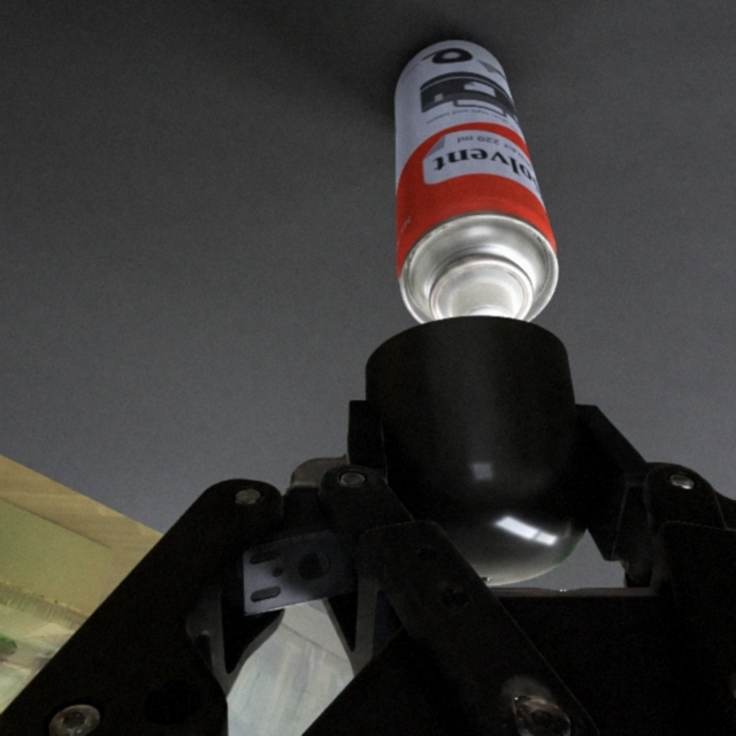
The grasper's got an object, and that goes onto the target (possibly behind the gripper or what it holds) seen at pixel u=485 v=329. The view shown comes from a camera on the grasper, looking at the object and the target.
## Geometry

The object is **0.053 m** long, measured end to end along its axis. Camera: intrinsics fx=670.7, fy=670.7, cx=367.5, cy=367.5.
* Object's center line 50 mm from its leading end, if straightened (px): [483, 541]
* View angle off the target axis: 43 degrees

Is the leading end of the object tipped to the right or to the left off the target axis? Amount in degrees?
Right, 1 degree

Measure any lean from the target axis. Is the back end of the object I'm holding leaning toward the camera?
No.

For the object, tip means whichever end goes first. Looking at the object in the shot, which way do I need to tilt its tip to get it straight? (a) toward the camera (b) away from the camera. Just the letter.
b
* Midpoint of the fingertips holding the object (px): [466, 431]
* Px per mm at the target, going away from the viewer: 2.5
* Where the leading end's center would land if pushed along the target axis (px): [457, 305]

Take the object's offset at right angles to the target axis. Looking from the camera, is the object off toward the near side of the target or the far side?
Near side

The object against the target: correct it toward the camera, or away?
away
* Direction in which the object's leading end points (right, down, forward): [-0.01, -0.87, 0.49]
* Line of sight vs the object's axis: 61 degrees
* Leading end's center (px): [464, 370]
